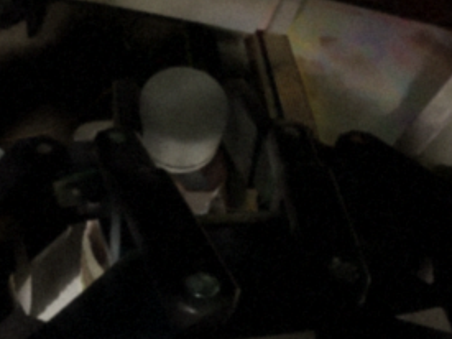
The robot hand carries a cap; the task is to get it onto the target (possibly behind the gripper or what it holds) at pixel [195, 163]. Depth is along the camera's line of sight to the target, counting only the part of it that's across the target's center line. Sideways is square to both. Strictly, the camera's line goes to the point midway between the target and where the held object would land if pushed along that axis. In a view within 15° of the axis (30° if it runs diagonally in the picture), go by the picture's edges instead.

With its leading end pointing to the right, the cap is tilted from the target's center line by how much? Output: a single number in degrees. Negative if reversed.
+2

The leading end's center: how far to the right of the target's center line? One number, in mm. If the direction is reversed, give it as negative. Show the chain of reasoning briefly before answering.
Leading end at (176, 133), target at (195, 163)
Gap along the axis ≈ 9.9 mm
Pushed straight on, it lands at (170, 148)
Its miss has a component of 29.3 px to the left
Scale that way ≈ 2.7 px/mm
Offset = 29.3 / 2.7 = 10.9 mm
Final answer: -10.9

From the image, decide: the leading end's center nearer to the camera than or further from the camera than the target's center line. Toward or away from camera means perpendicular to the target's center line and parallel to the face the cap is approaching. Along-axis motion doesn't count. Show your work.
Leading end at (176, 133), target at (195, 163)
Gap along the axis ≈ 9.9 mm
Pushed straight on, it lands at (170, 148)
Its miss has a component of 2.7 px further from the camera
Scale that way ≈ 2.16 px/mm
Offset = 2.7 / 2.16 = 1.2 mm
Final answer: Further

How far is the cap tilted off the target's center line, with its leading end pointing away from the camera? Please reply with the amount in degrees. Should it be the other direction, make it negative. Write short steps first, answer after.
Leading end at (176, 133)
20 mm back along its center line: (186, 103)
If it were straight, that would be at (191, 96)
The difference has a component of 7.4 px nearer to the camera
At about 2.25 px/mm, that's 7.4 / 2.25 = 3.3 mm
Its top leans asin(3.3 / 20) = 9° that way, so its leading end points further from the camera
Final answer: +9
